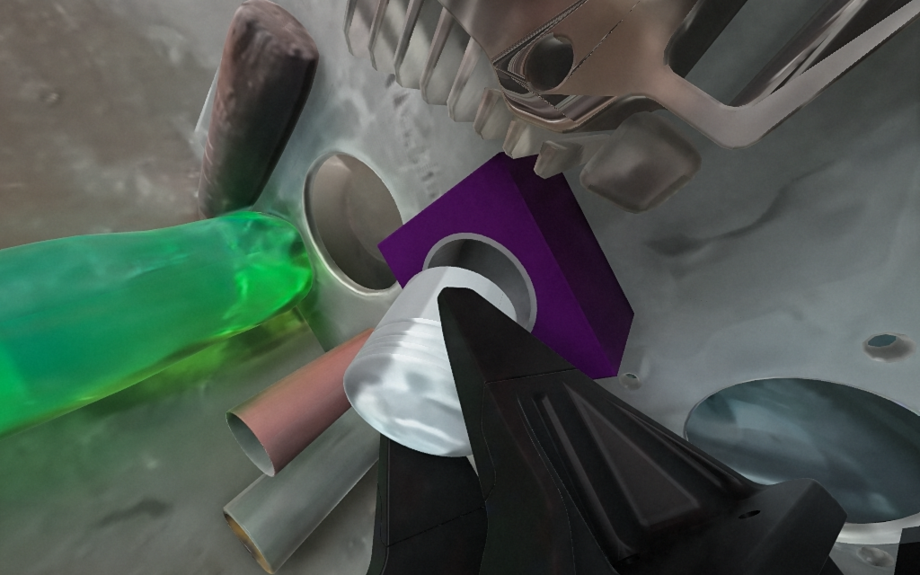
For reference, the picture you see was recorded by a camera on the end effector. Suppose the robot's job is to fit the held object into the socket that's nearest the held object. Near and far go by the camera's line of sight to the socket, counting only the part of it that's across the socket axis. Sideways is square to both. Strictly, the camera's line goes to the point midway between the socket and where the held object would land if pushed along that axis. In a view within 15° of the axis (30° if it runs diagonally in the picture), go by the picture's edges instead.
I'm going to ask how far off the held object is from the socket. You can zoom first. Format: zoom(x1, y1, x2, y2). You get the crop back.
zoom(260, 170, 560, 470)
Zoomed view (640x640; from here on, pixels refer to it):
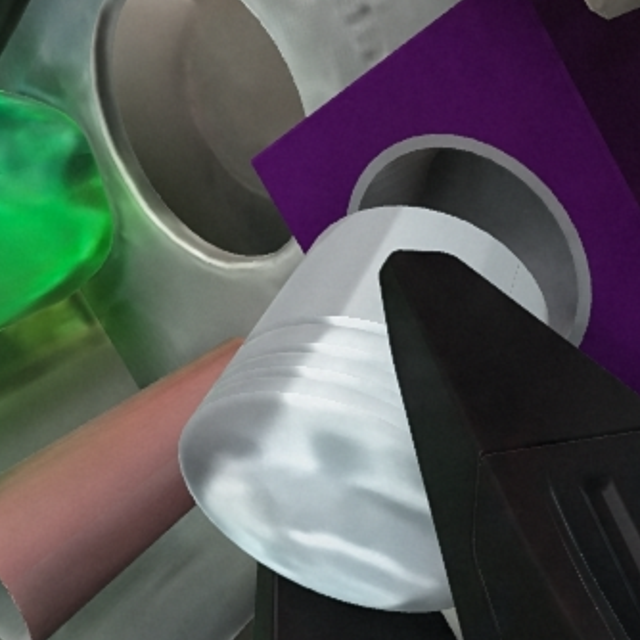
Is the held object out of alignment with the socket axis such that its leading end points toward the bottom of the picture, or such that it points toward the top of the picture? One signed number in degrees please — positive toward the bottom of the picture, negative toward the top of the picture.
-18.1
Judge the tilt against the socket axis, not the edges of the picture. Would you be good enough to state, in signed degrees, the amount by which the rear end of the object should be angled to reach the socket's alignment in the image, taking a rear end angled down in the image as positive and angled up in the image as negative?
-18.1°
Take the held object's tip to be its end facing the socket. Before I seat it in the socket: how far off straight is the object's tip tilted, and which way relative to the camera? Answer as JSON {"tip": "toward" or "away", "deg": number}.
{"tip": "away", "deg": 3.3}
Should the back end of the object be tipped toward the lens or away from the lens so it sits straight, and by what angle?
Away from the lens, 3.3°
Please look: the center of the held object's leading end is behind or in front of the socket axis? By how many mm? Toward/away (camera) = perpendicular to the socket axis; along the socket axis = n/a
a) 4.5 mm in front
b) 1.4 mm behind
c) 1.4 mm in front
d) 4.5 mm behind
d
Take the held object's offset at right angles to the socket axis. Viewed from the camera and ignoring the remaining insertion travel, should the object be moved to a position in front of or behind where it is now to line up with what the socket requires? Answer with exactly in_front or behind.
in_front
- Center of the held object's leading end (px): [422, 312]
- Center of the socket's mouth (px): [456, 270]
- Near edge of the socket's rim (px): [542, 199]
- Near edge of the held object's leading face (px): [505, 241]
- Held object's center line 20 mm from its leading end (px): [386, 395]
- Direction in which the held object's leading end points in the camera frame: [0.27, -0.57, 0.77]
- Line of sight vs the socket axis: 39.6°
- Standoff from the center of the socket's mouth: 9.0 mm
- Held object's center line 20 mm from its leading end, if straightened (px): [353, 370]
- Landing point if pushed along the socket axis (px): [448, 290]
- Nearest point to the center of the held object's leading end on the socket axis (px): [430, 292]
